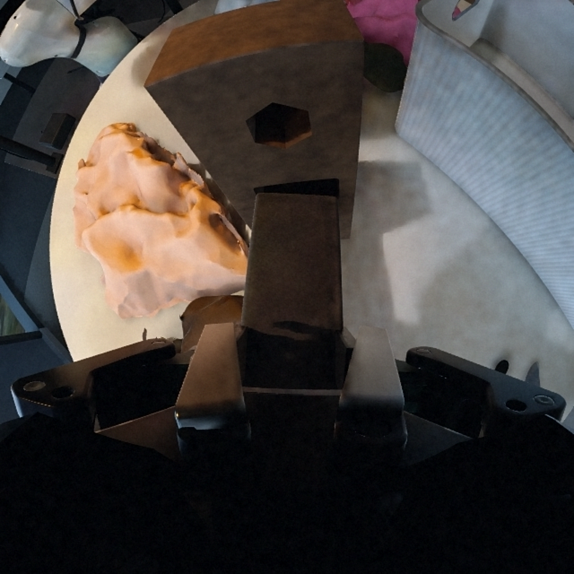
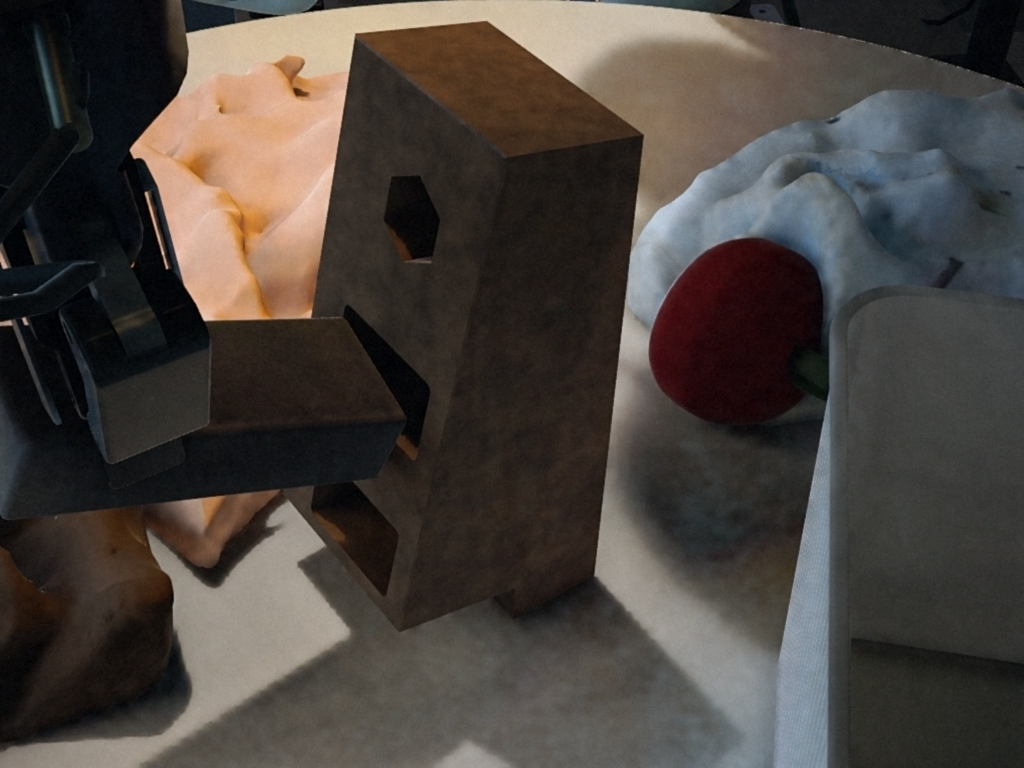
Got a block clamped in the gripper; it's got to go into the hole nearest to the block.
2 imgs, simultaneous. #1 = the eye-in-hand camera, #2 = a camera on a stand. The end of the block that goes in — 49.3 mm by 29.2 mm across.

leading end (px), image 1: x=296, y=206
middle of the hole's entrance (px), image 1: x=298, y=195
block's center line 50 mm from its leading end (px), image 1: x=293, y=278
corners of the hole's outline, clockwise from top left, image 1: x=252, y=187, x=339, y=177, x=339, y=203, x=264, y=210
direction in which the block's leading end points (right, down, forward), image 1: [0.05, -0.93, 0.36]
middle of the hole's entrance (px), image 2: x=380, y=381
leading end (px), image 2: x=362, y=397
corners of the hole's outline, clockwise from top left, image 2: x=345, y=301, x=431, y=387, x=415, y=463, x=333, y=375
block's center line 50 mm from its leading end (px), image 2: x=227, y=406
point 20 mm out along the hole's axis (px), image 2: x=327, y=394
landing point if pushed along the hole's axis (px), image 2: x=372, y=394
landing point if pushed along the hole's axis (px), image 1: x=296, y=201
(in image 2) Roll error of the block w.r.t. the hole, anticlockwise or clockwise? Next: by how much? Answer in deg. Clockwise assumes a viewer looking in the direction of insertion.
clockwise, 9.6 degrees
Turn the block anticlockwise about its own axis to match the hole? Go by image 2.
yes
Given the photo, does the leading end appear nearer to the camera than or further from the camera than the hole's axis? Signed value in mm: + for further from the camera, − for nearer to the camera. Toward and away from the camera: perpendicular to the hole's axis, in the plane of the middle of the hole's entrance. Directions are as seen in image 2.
6.8
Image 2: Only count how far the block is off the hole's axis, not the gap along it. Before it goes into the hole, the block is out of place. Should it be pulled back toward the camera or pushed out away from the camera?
Pulled back
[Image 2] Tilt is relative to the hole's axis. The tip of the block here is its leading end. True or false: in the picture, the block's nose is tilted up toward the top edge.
False
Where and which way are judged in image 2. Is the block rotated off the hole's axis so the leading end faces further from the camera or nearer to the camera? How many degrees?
further, 4.1 degrees
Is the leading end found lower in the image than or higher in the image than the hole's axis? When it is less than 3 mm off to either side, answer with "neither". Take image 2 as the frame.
lower
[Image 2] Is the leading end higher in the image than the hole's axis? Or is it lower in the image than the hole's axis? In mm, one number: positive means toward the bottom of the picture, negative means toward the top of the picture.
3.6
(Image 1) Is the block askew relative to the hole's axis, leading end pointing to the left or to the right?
right
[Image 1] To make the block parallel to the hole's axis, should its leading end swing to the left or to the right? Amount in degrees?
left, 4.2 degrees
